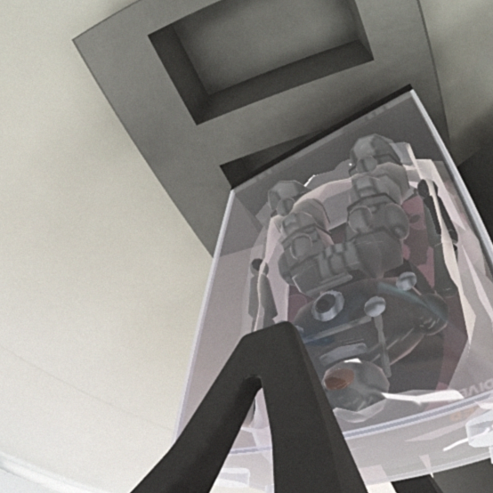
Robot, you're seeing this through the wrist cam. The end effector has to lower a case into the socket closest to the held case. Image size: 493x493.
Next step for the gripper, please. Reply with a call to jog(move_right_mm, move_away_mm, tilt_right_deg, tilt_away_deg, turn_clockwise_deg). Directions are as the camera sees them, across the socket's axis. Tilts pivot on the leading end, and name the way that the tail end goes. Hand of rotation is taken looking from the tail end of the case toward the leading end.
jog(-12.1, 17.7, 4, 0, 13)
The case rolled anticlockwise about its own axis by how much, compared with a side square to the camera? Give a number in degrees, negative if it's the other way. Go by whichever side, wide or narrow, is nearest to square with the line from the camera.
24.8
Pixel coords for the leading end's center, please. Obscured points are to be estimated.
(344, 176)
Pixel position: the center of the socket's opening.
(317, 175)
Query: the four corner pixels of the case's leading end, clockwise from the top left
(232, 183), (410, 83), (454, 170), (292, 247)
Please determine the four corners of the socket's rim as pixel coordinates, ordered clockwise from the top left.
(219, 165), (388, 106), (408, 185), (258, 233)
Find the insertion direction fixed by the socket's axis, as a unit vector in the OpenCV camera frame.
[-0.03, -0.59, 0.80]
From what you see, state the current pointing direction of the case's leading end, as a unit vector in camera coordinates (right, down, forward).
[0.04, -0.60, 0.80]
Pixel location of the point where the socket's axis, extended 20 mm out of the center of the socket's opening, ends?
(321, 199)
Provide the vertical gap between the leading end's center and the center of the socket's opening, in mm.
30.3 mm
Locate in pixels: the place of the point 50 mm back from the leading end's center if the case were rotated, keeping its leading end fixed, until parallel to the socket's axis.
(364, 262)
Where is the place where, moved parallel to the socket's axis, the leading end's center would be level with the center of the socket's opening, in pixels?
(335, 141)
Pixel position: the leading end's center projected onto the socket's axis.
(323, 213)
